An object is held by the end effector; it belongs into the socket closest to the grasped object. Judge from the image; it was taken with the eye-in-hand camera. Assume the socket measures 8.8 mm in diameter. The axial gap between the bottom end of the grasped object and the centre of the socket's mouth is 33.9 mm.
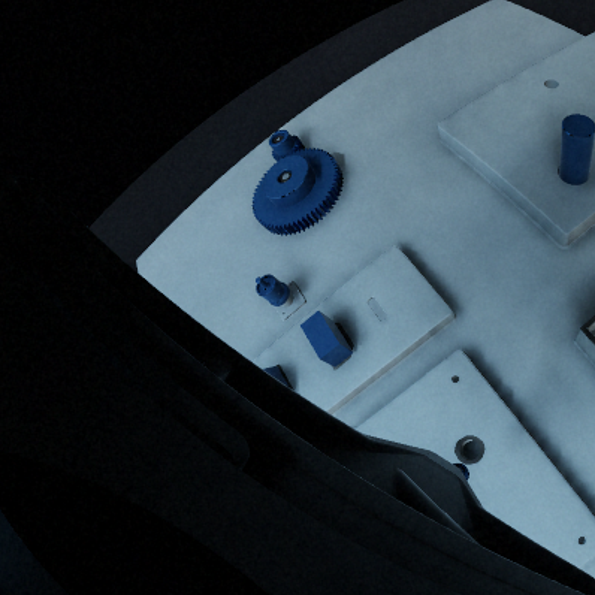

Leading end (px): (458, 474)
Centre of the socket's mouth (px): (469, 450)
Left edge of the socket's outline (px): (459, 450)
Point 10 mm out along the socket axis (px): (466, 449)
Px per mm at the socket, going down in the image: 2.3
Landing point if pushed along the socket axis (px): (471, 470)
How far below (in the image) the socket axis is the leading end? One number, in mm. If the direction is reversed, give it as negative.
9.0
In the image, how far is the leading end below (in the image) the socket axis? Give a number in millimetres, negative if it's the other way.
9.0
